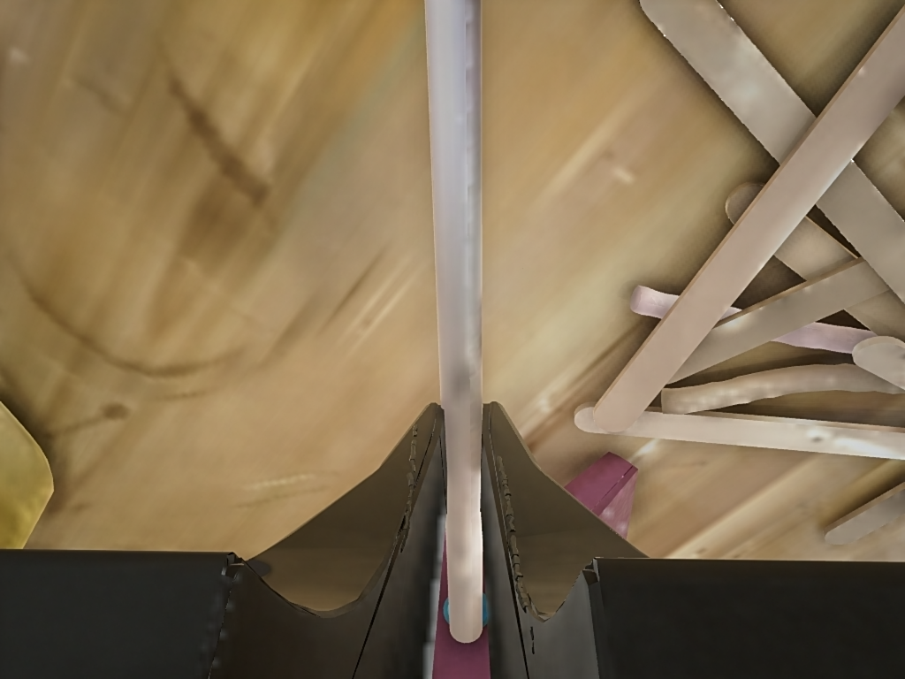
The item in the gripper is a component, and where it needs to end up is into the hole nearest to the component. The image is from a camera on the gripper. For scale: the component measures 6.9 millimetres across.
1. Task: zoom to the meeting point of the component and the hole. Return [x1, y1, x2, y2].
[410, 479, 610, 679]
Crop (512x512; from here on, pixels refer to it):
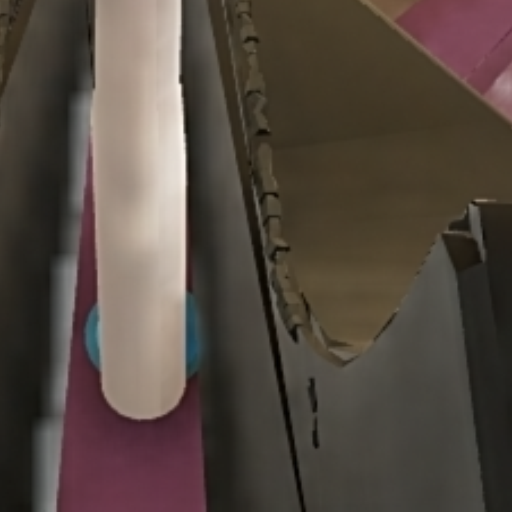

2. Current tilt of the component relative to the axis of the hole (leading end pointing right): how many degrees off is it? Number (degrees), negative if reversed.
0

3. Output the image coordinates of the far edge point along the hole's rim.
[146, 288]

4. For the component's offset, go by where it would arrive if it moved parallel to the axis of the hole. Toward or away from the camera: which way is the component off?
Toward the camera

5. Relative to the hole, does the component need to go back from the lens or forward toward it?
Back from the lens, 6.2 mm.

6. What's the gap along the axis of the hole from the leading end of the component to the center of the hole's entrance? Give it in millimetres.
2.3 mm

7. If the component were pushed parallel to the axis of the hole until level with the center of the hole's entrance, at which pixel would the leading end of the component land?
[143, 399]

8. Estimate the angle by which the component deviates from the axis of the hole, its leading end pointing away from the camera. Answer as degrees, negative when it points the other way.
-3

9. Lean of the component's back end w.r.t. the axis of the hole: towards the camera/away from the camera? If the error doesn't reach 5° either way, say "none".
none

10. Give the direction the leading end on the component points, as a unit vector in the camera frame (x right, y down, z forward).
[0.02, 0.80, 0.60]

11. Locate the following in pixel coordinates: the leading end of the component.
[143, 384]

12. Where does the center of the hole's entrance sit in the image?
[148, 333]

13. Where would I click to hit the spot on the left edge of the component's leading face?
[101, 385]

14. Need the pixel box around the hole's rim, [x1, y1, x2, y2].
[96, 288, 200, 380]

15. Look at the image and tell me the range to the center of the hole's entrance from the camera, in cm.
19.8 cm

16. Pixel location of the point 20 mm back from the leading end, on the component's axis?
[140, 232]
